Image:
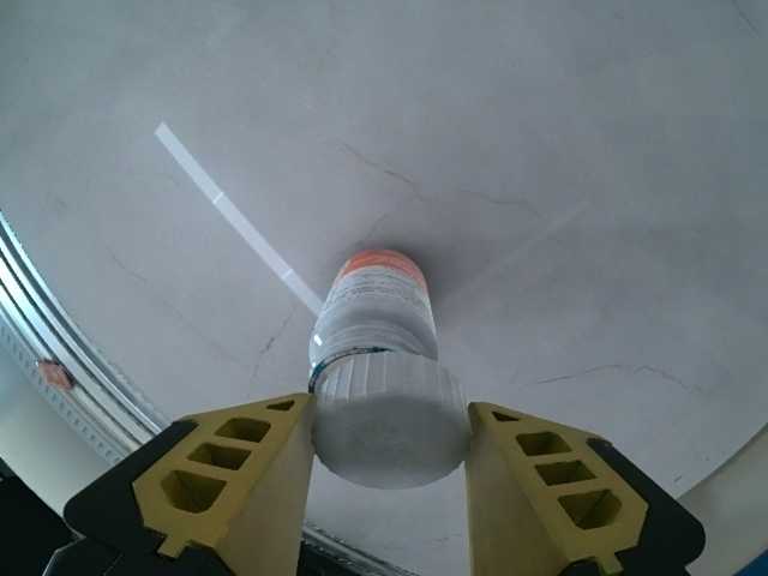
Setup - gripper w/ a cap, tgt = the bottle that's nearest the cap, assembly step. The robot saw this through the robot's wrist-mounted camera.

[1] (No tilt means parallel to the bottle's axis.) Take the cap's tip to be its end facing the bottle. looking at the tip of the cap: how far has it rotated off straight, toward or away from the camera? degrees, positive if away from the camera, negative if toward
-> -2°
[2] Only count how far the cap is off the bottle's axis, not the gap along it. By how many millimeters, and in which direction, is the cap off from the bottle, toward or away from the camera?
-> 2 mm away from the camera
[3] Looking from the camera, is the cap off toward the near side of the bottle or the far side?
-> Far side
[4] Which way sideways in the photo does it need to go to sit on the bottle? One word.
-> left
